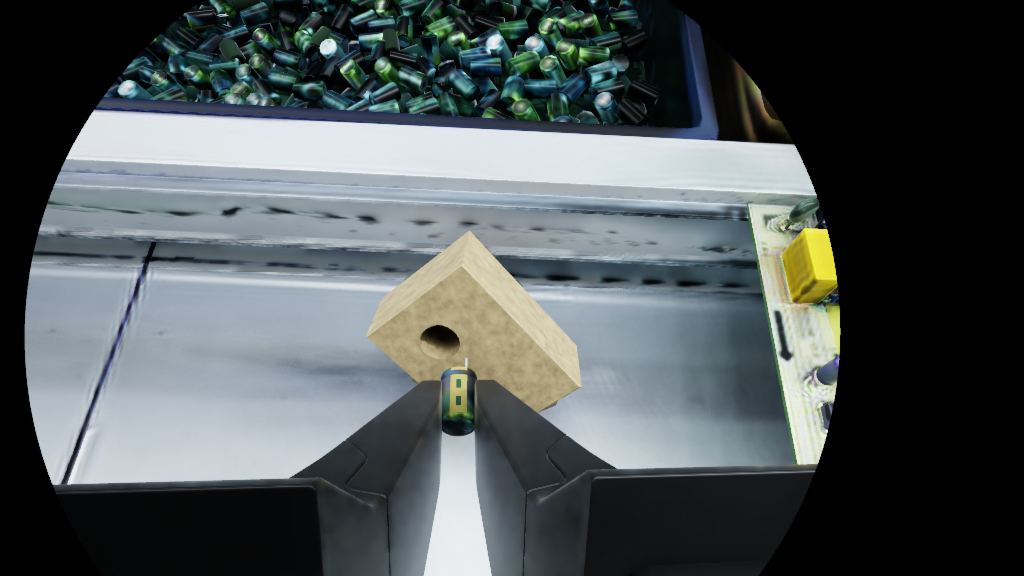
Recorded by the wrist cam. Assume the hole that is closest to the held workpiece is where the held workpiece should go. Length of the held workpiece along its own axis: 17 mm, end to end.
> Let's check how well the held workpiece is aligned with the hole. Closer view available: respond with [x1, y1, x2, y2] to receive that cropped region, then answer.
[400, 280, 580, 460]
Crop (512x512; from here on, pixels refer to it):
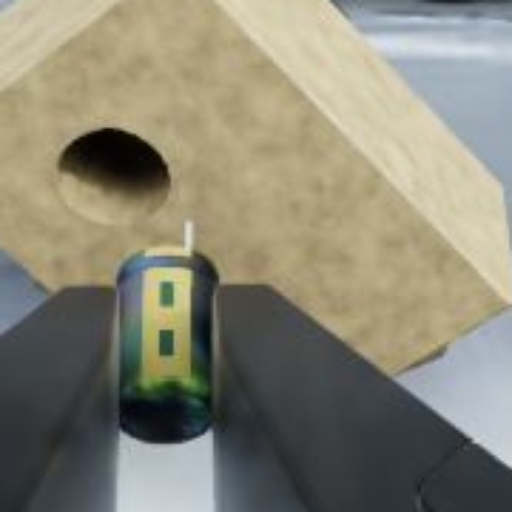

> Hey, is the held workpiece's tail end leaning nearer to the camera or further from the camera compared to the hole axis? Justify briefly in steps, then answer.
If it were straight, the held workpiece would be seen about 38° from end-on
It's seen about 49° from end-on
Its tail end leans 49 - 38 = 11° further from the camera, so its leading end points nearer to the camera
Answer: Further

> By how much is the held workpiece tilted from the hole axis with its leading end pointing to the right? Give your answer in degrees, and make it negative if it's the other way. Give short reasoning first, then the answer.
Leading end at (168, 237)
10 mm back along its center line: (167, 335)
If it were straight, that would be at (154, 317)
The difference has a component of 15.9 px to the right
At about 13.04 px/mm, that's 15.9 / 13.04 = 1.2 mm
Its tail end leans asin(1.2 / 10) = 7° that way, so its leading end points to the left
Answer: -7
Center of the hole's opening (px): (112, 177)
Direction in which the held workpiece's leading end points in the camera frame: [-0.06, -0.66, 0.75]
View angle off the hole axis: 36°
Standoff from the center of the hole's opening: 7.9 mm
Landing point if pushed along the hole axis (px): (178, 181)
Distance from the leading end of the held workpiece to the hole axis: 5.7 mm
